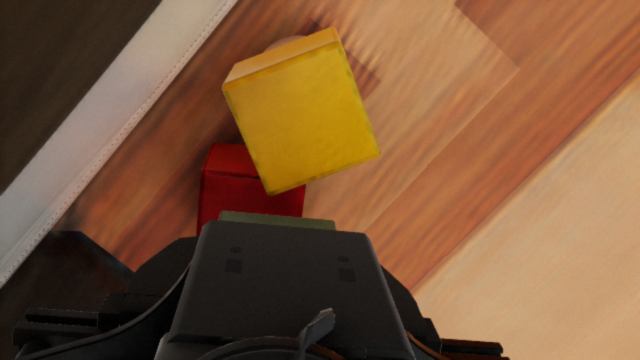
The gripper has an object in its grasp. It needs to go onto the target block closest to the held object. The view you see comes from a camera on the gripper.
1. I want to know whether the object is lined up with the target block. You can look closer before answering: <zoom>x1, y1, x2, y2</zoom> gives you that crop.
<zoom>80, 90, 350, 360</zoom>
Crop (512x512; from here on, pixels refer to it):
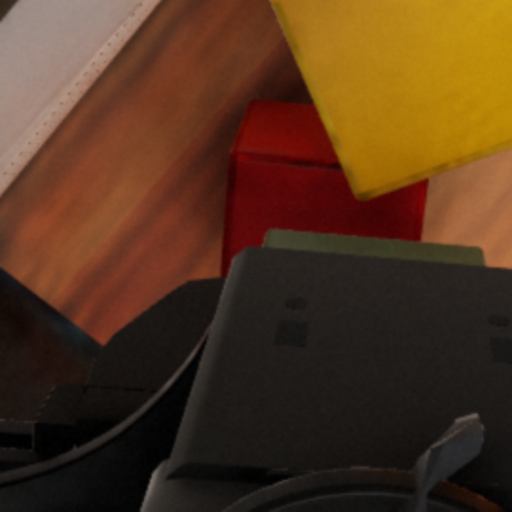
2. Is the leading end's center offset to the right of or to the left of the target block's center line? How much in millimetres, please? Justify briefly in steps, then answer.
Leading end at (366, 334), target block at (320, 253)
Gap along the axis ≈ 22.3 mm
Pushed straight on, it lands at (370, 269)
Its miss has a component of 50.7 px to the right
Scale that way ≈ 6.59 px/mm
Offset = 50.7 / 6.59 = 7.7 mm
So: 7.7 mm right
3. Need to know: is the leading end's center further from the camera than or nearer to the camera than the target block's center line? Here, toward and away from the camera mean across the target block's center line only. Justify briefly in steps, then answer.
Leading end at (366, 334), target block at (320, 253)
Gap along the axis ≈ 22.3 mm
Pushed straight on, it lands at (370, 269)
Its miss has a component of 11.3 px further from the camera
Scale that way ≈ 6.05 px/mm
Offset = 11.3 / 6.05 = 1.9 mm
So: further
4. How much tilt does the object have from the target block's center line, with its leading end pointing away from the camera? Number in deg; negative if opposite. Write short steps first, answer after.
Leading end at (366, 334)
10 mm back along its center line: (364, 369)
If it were straight, that would be at (364, 369)
The difference has a component of 0.2 px further from the camera
At about 6.93 px/mm, that's 0.2 / 6.93 = 0.0 mm
Its rear end leans asin(0.0 / 10) = 0° that way
So: 0
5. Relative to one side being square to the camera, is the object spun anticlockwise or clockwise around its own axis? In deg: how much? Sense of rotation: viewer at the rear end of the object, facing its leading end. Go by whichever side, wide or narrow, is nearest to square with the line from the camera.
3° clockwise
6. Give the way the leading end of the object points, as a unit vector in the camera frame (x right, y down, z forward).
[-0.04, -0.33, 0.94]
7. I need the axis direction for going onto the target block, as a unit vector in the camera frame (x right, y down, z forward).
[-0.04, -0.33, 0.94]
